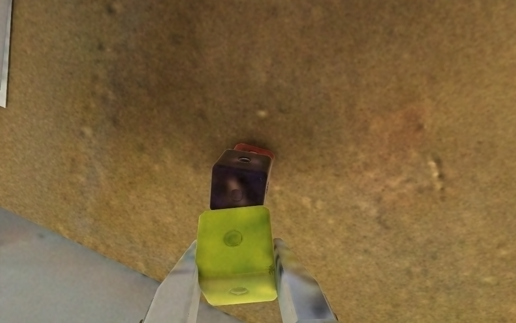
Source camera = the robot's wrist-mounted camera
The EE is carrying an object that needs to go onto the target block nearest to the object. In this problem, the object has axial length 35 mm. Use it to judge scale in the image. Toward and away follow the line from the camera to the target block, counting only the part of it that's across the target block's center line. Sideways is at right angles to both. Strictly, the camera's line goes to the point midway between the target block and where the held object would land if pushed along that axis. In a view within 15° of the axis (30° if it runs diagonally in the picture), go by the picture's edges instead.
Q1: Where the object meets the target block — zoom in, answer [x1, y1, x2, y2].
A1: [130, 120, 330, 320]
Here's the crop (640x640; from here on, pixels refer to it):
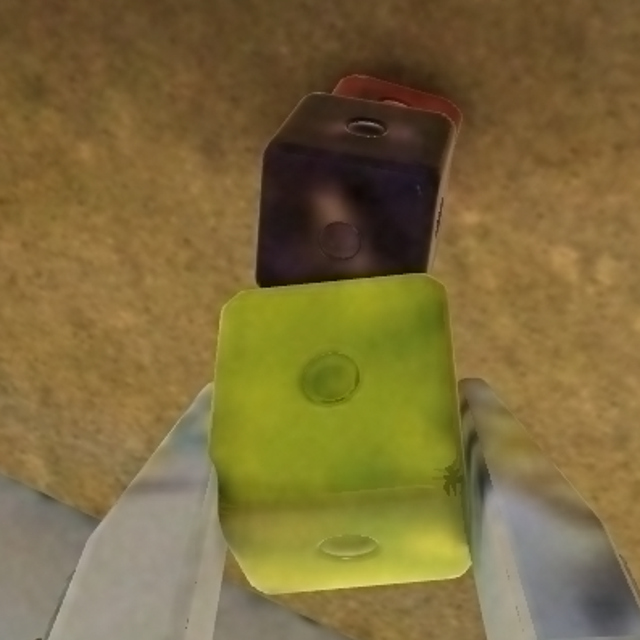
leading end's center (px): (346, 335)
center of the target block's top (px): (340, 241)
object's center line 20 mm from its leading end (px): (347, 447)
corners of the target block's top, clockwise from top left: (262, 149), (434, 179), (413, 329), (253, 298)
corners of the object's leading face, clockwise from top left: (222, 285), (441, 264), (454, 377), (265, 395)
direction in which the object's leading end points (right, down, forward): [-0.05, -0.72, 0.70]
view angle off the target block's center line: 31°
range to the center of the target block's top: 19.4 cm
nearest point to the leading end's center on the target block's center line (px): (298, 330)
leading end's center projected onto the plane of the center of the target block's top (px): (381, 245)
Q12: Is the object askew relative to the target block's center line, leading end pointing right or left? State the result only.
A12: left
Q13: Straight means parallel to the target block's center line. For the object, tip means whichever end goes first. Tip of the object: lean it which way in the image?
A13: Right
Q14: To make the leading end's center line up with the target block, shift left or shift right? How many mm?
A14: 7.8 mm left
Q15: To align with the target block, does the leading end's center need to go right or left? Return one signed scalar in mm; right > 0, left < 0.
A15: -7.8
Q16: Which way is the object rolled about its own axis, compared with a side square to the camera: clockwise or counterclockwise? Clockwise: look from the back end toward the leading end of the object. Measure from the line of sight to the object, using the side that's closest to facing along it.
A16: counterclockwise
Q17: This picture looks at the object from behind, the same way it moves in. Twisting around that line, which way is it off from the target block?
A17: Counterclockwise.
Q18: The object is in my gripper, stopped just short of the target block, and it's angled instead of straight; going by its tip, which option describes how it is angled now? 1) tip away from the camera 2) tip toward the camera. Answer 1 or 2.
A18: 2
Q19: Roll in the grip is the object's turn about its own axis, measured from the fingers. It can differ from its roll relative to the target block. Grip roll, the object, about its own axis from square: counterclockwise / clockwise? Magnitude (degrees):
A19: 9° counterclockwise
